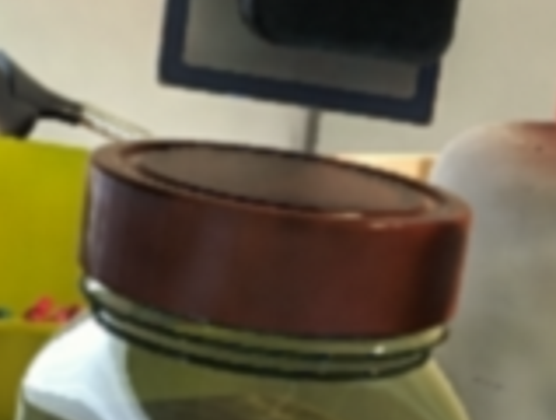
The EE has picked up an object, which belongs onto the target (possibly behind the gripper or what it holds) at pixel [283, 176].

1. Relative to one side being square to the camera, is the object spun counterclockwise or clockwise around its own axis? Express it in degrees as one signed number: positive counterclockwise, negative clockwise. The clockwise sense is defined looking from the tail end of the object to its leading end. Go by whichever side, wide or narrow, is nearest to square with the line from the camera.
2
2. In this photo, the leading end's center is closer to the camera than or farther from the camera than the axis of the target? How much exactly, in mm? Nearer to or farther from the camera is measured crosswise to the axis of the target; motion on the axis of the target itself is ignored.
Hard to tell from this view: probably between 2.0 mm farther and 12.0 mm farther. I'd look again from closer, or from another side.
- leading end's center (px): (293, 91)
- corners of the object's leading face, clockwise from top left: (168, 59), (410, 96), (434, 129), (153, 86)
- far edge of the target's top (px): (287, 147)
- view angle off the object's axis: 84 degrees
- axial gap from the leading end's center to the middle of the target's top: 8.9 mm
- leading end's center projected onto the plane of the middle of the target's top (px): (282, 168)
